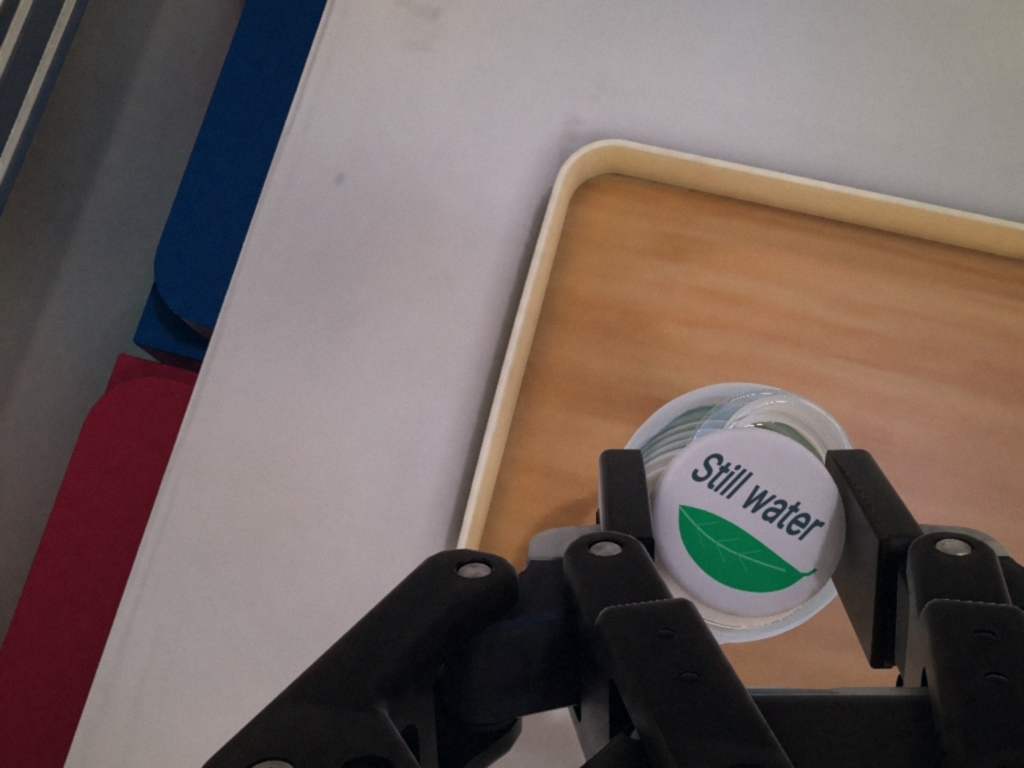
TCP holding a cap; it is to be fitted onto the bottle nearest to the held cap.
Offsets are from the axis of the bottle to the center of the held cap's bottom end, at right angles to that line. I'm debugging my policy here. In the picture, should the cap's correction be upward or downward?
Upward
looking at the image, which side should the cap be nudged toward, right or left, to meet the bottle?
right
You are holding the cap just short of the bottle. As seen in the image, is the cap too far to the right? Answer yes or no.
No
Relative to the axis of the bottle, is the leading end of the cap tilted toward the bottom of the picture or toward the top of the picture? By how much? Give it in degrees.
3° down
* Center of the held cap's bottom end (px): (736, 533)
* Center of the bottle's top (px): (784, 461)
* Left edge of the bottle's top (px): (715, 461)
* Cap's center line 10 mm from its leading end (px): (744, 524)
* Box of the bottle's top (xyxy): [715, 394, 854, 529]
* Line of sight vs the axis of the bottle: 14°
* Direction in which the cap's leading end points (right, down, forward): [0.05, 0.28, 0.96]
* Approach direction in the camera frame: [0.06, 0.23, 0.97]
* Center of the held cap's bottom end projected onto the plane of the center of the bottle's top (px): (729, 539)
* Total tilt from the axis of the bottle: 3°
